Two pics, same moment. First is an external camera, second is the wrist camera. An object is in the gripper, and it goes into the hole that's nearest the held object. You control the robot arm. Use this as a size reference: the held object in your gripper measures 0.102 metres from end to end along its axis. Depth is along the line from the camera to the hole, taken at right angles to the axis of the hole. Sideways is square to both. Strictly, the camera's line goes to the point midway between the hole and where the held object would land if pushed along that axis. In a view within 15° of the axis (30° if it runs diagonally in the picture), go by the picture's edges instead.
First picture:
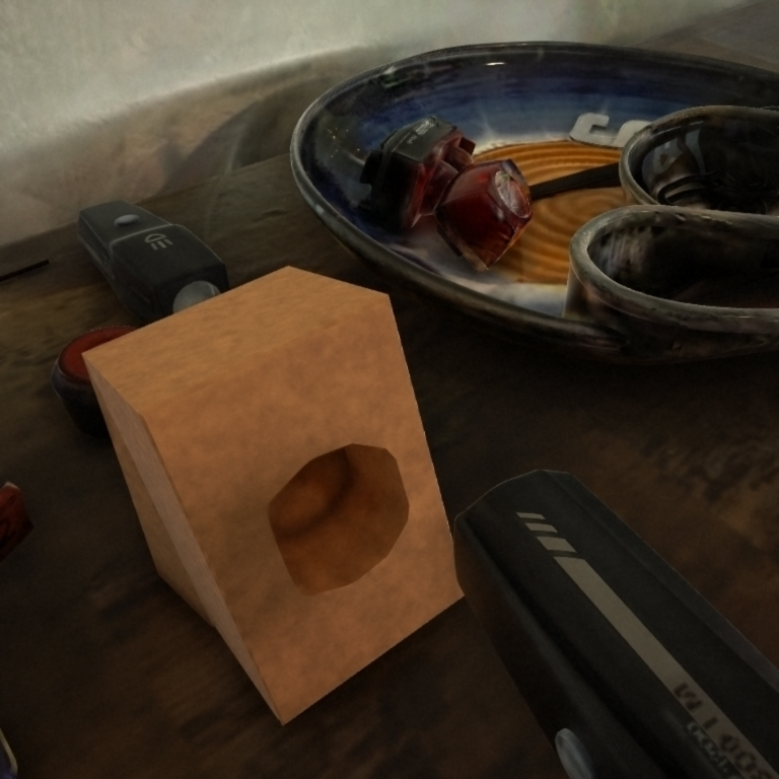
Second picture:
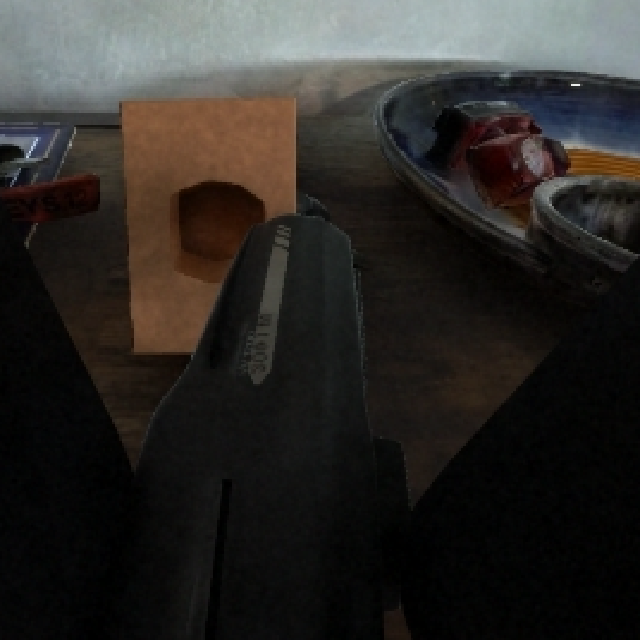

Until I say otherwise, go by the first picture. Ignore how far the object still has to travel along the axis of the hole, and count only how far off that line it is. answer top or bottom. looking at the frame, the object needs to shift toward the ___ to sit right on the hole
bottom
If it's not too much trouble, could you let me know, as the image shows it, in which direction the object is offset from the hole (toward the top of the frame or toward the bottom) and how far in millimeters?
Toward the top of the frame, 17.4 mm
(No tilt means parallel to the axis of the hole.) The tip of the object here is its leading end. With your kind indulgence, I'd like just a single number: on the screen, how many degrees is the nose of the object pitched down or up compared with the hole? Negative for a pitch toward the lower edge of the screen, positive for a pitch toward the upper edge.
+17°
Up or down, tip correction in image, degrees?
Down 17°
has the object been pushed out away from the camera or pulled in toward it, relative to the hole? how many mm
pushed out away from the camera, 12.5 mm
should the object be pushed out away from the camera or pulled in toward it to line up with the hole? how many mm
pulled in toward the camera, 12.5 mm
